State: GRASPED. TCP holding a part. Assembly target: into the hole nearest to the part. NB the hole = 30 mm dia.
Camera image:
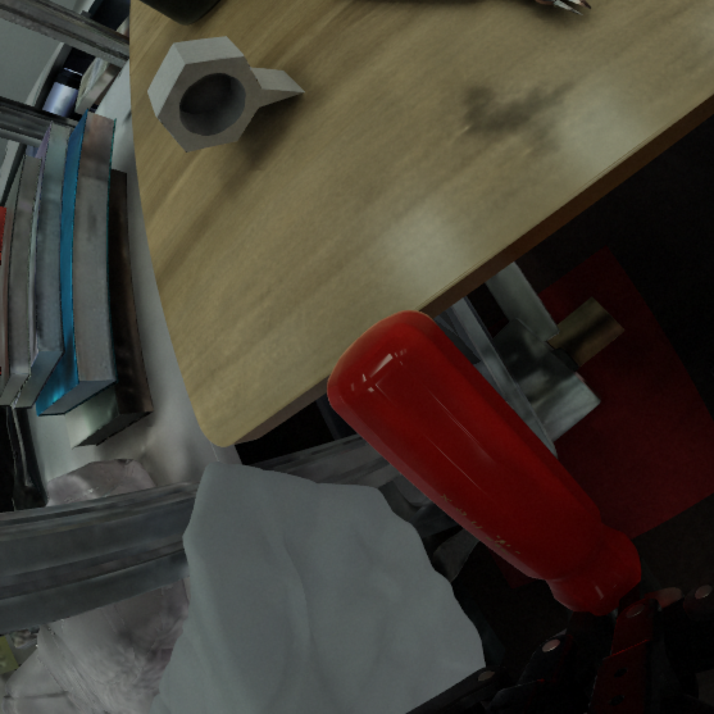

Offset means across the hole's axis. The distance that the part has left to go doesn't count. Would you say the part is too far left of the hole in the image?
Yes
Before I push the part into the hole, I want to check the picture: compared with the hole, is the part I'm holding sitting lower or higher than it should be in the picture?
higher
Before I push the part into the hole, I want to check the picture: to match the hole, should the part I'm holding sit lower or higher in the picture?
lower
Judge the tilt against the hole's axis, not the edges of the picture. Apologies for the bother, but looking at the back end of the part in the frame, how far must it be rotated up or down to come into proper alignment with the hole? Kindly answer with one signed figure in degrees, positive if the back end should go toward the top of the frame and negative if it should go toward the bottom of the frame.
+25°
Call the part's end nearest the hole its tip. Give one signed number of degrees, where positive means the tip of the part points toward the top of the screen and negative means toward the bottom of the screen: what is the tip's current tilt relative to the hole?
25
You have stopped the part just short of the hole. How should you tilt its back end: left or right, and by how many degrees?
Left, 11°
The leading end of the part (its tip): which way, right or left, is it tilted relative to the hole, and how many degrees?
Left, 11°
